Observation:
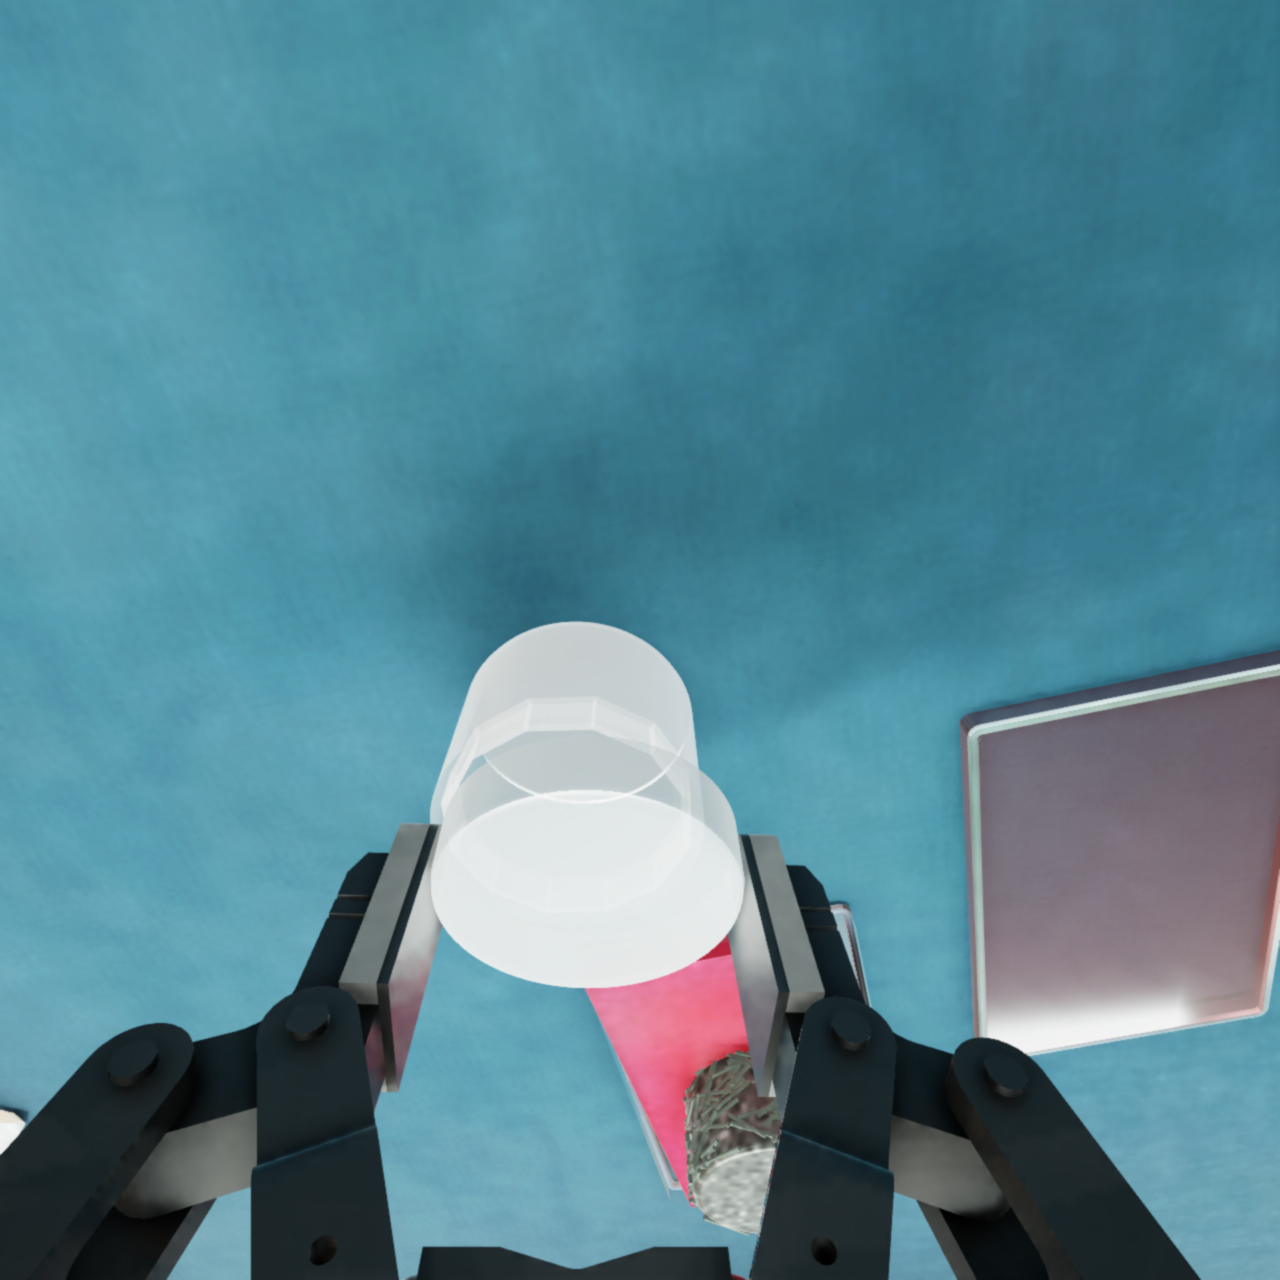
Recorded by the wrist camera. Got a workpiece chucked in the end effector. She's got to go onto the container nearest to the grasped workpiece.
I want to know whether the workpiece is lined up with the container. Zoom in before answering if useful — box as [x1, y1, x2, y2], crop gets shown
[290, 510, 850, 1070]
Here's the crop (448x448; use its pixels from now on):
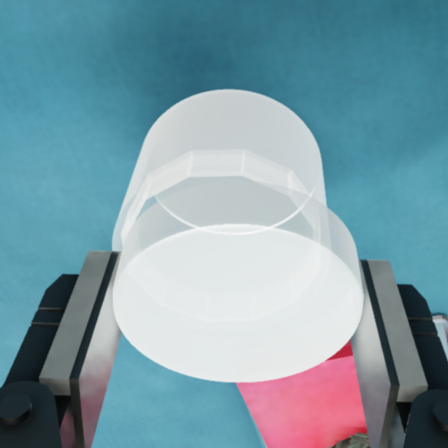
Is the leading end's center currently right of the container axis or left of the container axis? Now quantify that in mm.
4.3 mm right
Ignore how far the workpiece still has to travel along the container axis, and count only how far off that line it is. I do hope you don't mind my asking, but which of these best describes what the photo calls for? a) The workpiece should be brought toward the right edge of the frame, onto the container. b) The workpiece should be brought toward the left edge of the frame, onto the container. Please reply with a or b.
b
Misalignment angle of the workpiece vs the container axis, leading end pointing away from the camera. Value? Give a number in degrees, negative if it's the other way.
-6
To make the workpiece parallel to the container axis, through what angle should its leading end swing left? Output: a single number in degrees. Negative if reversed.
-1
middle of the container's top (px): (223, 252)
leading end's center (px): (240, 268)
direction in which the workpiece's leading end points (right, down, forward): [-0.02, -0.57, 0.82]
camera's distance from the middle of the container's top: 15.4 cm
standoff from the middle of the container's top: 4.8 mm
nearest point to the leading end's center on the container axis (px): (221, 266)
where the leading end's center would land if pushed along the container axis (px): (241, 254)
